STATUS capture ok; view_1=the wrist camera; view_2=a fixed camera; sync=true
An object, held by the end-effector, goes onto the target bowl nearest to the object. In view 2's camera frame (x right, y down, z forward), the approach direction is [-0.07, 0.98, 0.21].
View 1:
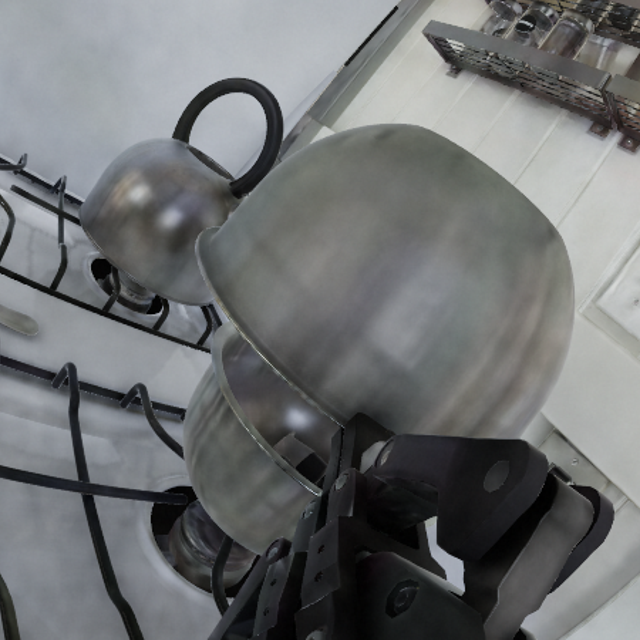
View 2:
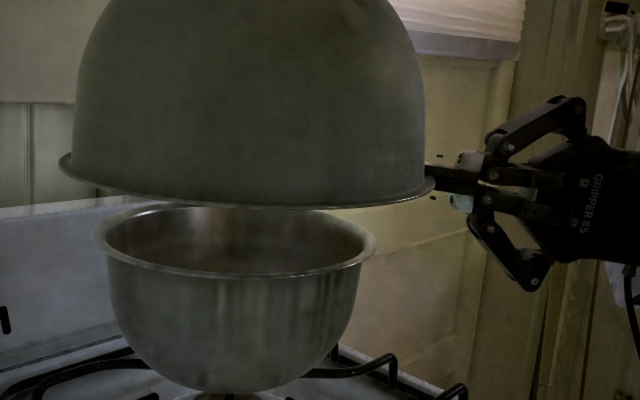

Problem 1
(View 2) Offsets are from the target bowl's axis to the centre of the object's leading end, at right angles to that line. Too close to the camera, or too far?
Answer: Too close.
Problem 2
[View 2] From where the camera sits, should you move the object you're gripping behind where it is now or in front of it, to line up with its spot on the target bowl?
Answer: Behind
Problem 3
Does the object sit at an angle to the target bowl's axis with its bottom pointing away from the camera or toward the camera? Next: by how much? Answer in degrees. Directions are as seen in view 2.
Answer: 0 degrees
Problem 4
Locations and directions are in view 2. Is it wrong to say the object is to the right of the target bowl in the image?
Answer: No
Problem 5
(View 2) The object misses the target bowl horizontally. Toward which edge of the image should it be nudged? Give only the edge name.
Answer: left
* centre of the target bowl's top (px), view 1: (337, 414)
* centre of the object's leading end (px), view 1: (358, 346)
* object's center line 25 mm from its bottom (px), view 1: (386, 313)
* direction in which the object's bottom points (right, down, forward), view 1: [-0.61, 0.79, 0.08]
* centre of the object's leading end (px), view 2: (252, 167)
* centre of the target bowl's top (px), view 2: (238, 230)
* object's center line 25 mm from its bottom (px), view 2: (254, 125)
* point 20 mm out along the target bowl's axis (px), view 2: (239, 199)
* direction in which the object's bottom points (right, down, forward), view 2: [-0.07, 0.97, 0.22]
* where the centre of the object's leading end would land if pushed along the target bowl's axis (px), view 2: (249, 239)
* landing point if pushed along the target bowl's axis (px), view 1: (311, 401)
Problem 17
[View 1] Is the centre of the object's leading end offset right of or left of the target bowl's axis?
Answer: left
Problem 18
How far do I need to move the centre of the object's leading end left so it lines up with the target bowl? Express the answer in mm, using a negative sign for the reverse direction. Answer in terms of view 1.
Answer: -17.1
